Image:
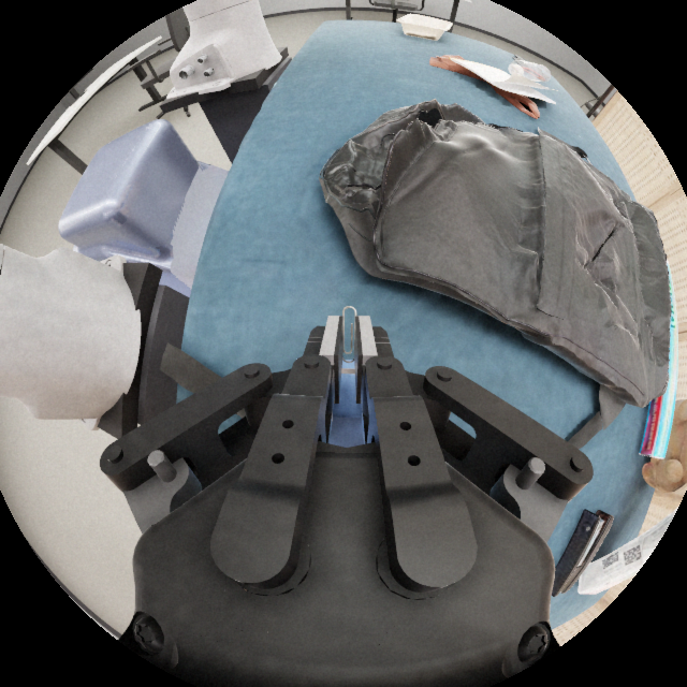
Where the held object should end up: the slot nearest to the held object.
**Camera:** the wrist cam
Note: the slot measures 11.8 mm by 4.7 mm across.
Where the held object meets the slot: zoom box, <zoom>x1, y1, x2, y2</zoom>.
<zoom>310, 310, 420, 420</zoom>
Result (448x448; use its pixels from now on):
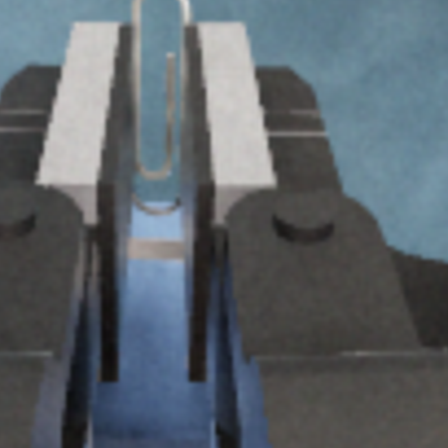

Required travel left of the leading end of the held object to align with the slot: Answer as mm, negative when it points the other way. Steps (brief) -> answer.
Leading end at (154, 215), slot at (148, 249)
Gap along the axis ≈ 9.9 mm
Pushed straight in, it lands at (152, 281)
Its miss has a component of 5.2 px right
Scale that way ≈ 7.58 px/mm
Offset = 5.2 / 7.58 = 0.7 mm
Answer: 0.7

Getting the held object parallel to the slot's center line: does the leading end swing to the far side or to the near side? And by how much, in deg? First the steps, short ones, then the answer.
Leading end at (154, 215)
20 mm back along its center line: (157, 64)
If it were straight, that would be at (157, 65)
The difference has a component of 0.9 px to the far side
At about 3.26 px/mm, that's 0.9 / 3.26 = 0.3 mm
Its tail end leans asin(0.3 / 20) = 1° that way, so its leading end points to the near side
Answer: 1° to the far side

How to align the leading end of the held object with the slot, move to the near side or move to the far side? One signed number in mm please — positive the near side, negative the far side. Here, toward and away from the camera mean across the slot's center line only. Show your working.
Leading end at (154, 215), slot at (148, 249)
Gap along the axis ≈ 9.9 mm
Pushed straight in, it lands at (152, 281)
Its miss has a component of 32.7 px to the near side
Scale that way ≈ 4.12 px/mm
Offset = 32.7 / 4.12 = 7.9 mm
Answer: -7.9
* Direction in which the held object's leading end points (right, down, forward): [-0.01, 0.90, 0.43]
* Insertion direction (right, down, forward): [-0.01, 0.90, 0.44]
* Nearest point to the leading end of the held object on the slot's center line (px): (149, 184)
